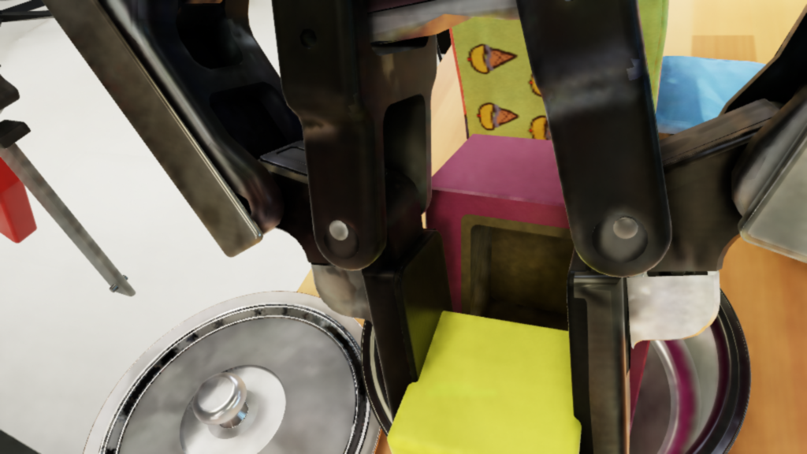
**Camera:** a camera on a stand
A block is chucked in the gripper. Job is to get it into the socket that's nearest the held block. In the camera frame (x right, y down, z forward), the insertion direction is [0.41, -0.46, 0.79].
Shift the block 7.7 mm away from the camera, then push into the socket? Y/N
No. That move goes the wrong way. Swing the block's rear end 5° left and 10° toward the camera, pivoting on its leading end. Twist it 2° clockwise, as seen from its rear end. Shift the block 7.7 mm toward the camera. Then slide it straight in.
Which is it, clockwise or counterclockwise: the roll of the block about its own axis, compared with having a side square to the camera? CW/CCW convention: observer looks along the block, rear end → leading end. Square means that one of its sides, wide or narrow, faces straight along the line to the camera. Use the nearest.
Counterclockwise
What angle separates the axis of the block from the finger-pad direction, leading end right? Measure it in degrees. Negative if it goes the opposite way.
2
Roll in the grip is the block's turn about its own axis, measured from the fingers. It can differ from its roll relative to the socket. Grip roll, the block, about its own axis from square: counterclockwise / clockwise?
Clockwise
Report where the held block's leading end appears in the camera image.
(514, 366)
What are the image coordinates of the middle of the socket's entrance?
(540, 299)
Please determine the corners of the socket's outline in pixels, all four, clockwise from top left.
(470, 223), (629, 248), (608, 372), (470, 339)
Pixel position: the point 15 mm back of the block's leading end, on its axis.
(498, 431)
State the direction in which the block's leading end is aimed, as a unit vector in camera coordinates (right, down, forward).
[0.35, -0.63, 0.70]
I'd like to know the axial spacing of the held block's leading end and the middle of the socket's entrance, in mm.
14.2 mm
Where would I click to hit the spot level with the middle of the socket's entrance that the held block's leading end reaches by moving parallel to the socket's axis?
(529, 324)
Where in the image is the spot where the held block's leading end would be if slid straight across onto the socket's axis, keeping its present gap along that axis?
(525, 339)
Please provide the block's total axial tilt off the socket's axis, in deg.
12°
